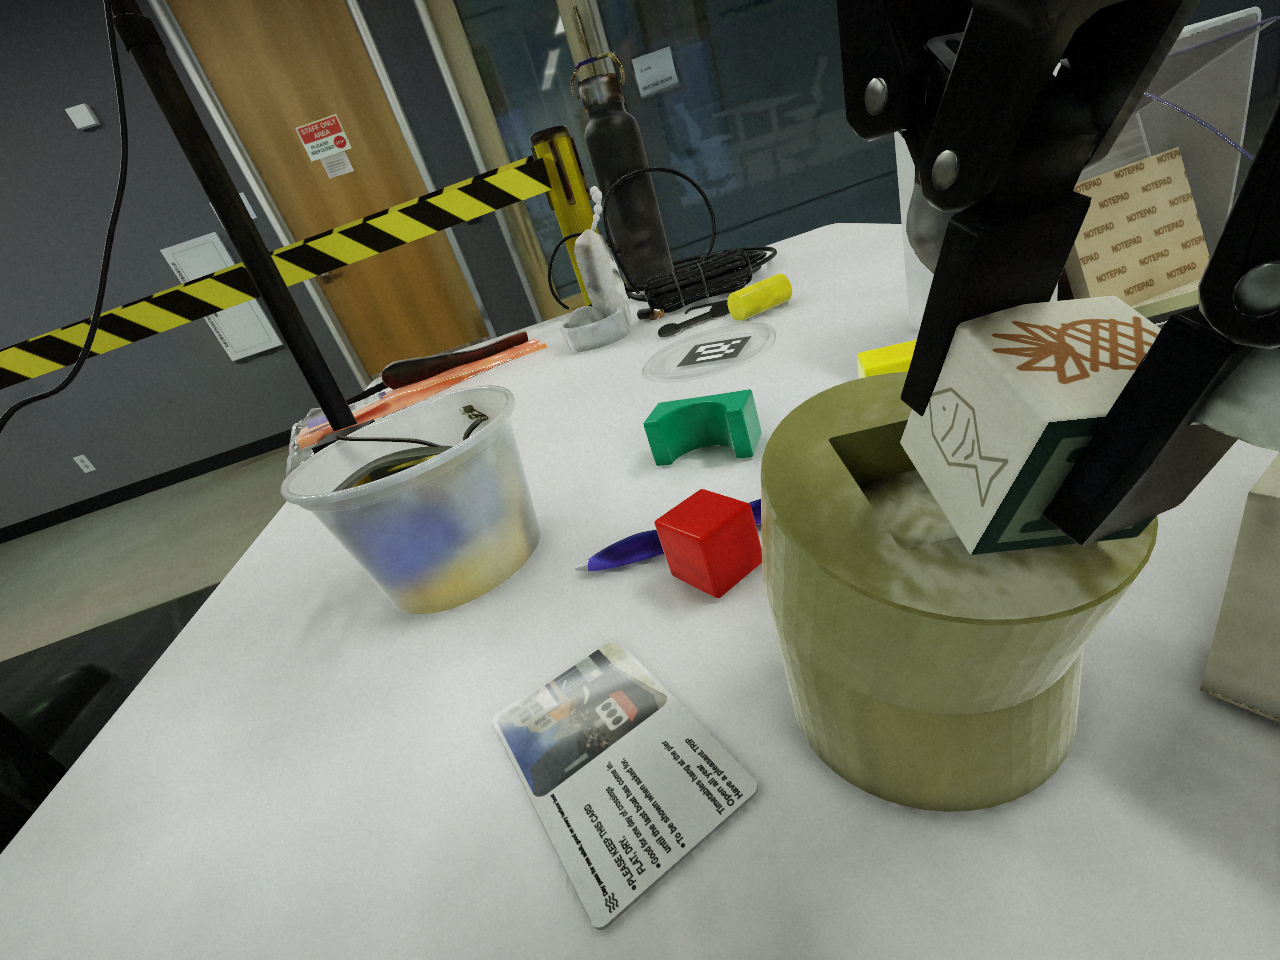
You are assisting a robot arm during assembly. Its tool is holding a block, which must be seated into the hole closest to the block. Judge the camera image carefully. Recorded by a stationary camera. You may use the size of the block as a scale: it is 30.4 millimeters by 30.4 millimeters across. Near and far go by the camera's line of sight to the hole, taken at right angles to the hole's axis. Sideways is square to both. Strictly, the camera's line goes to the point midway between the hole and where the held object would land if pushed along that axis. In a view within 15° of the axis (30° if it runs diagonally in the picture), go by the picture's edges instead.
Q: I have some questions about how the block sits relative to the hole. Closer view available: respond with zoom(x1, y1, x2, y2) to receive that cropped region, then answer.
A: zoom(490, 30, 1280, 820)
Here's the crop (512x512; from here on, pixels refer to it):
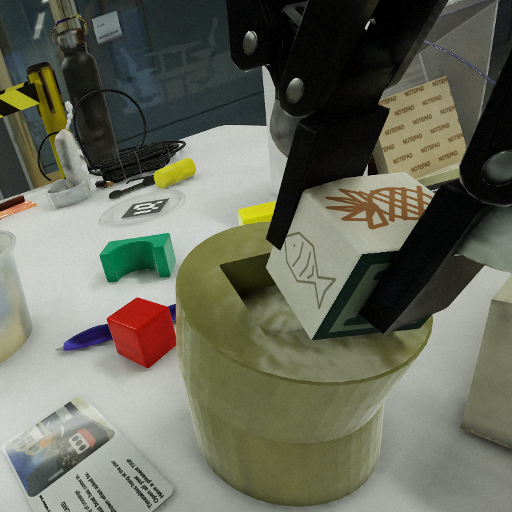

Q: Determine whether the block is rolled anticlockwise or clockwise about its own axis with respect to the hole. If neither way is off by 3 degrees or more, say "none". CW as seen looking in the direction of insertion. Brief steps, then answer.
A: Across its leading end, its midline runs from x=309, y=262 to x=365, y=336
Matched to the hole, that would run from x=306, y=263 to x=370, y=335
So it's rolled about 5° clockwise
So: clockwise

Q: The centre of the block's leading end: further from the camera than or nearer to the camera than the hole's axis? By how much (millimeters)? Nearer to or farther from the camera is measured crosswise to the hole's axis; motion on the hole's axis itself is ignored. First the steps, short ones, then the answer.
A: Leading end at x=335, y=295, hole at x=290, y=285
Gap along the axis ≈ 6.5 mm
Pushed straight in, it lands at x=329, y=310
Its miss has a component of 15.0 px nearer to the camera
Scale that way ≈ 2.14 px/mm
Offset = 15.0 / 2.14 = 7.0 mm
So: 7.0 mm nearer

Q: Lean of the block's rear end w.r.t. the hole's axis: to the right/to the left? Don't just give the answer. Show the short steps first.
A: Leading end at x=335, y=295
30 mm back along its center line: x=384, y=209
If it were straight, that would be at x=370, y=209
The difference has a component of 13.8 px to the right
At about 4.99 px/mm, that's 13.8 / 4.99 = 2.8 mm
Its rear end leans asin(2.8 / 30) = 5° that way, so its leading end points to the left
So: right

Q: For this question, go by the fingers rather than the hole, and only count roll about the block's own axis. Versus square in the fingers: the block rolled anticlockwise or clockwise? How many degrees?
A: 15 degrees clockwise

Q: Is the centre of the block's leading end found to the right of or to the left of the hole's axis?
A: right

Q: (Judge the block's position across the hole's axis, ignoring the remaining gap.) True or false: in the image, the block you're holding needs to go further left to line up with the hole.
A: True

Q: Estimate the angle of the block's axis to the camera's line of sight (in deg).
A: 51

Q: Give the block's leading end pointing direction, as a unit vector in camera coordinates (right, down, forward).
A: [0.06, 0.70, 0.71]

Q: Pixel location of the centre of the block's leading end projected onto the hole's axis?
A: x=294, y=270

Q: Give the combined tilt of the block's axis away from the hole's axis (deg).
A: 6
